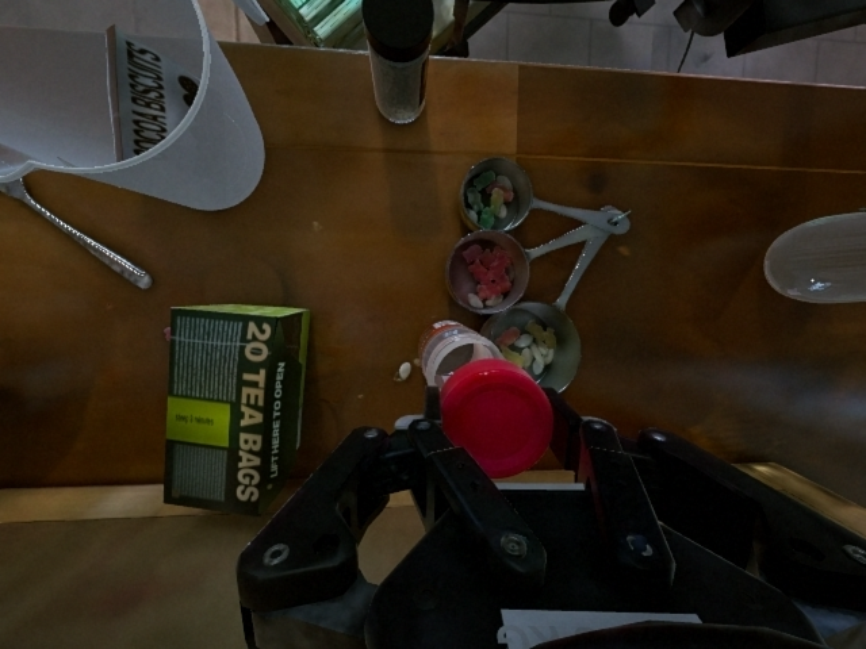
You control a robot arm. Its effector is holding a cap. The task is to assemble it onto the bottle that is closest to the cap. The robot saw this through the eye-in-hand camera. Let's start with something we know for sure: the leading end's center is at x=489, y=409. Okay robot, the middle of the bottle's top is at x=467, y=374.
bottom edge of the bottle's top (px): x=467, y=412
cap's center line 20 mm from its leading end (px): x=496, y=427
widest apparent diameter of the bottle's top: 78 px
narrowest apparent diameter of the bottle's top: 75 px
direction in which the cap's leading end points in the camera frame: [0.00, -0.14, 0.99]

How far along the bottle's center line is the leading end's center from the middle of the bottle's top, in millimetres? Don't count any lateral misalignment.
Hard to tell at this size: roughly 36 to 58 mm. A closer look would settle it.
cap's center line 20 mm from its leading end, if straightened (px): x=500, y=424
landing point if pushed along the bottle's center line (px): x=472, y=386

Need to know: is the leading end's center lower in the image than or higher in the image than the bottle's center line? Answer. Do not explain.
lower

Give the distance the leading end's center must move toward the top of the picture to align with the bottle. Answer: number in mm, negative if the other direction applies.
8
